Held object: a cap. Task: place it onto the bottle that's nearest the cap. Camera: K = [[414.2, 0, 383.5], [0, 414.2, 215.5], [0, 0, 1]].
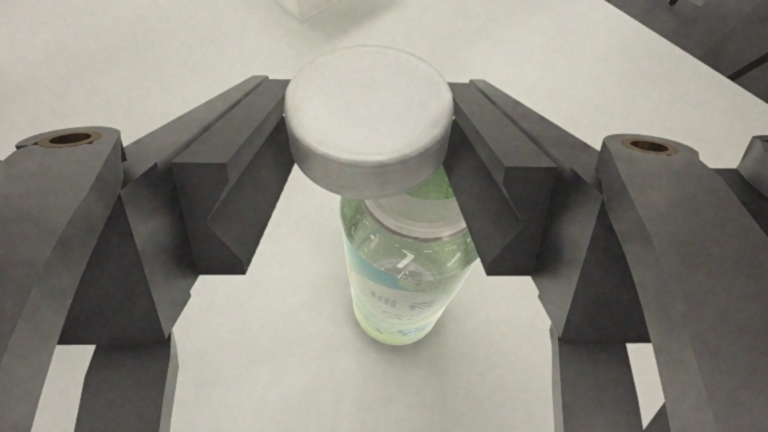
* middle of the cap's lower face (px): (369, 134)
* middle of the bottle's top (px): (430, 149)
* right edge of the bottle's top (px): (493, 156)
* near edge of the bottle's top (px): (426, 206)
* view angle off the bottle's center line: 35°
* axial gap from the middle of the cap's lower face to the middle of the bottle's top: 7.6 mm
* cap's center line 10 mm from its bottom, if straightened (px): (369, 109)
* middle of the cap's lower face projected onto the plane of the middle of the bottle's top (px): (369, 151)

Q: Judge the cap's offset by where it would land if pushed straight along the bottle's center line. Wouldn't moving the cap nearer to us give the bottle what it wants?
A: No

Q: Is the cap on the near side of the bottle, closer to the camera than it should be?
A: Yes

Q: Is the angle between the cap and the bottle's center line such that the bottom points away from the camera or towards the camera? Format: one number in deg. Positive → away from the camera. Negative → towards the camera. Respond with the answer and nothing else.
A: -6

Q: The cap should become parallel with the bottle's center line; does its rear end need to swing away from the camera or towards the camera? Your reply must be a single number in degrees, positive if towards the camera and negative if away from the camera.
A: 6
